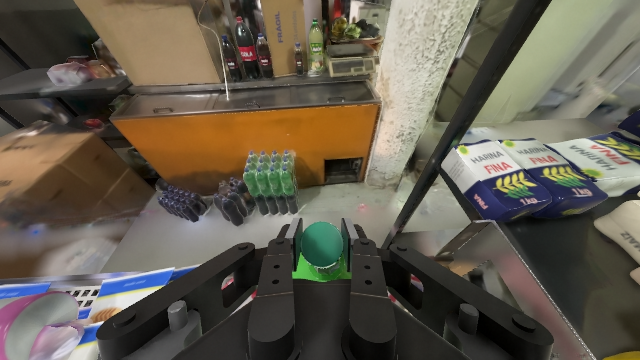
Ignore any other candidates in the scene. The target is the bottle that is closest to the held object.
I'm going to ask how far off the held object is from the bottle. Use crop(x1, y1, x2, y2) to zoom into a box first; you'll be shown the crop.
crop(260, 200, 360, 300)
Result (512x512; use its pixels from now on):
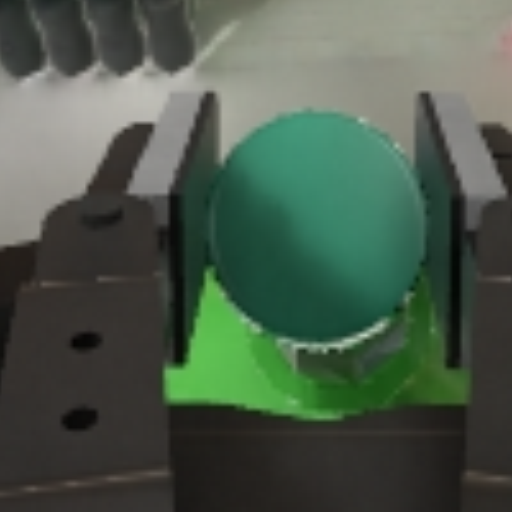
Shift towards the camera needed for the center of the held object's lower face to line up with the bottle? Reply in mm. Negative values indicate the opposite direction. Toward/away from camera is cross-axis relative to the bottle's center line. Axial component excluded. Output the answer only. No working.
-2
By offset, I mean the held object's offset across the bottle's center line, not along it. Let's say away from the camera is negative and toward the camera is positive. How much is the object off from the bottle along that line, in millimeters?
+2 mm
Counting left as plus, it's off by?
3 mm
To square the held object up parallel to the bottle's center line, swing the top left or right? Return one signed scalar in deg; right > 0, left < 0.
-1
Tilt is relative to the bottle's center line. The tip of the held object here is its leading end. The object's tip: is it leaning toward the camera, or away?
away
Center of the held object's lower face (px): (316, 235)
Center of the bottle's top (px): (338, 278)
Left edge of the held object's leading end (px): (210, 236)
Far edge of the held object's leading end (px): (315, 128)
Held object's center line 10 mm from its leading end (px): (316, 226)
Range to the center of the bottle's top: 17.7 cm
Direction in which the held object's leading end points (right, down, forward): [0.01, 0.43, 0.91]
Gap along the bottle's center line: 22 mm
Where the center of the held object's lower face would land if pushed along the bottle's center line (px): (318, 292)
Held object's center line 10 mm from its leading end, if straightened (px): (315, 205)
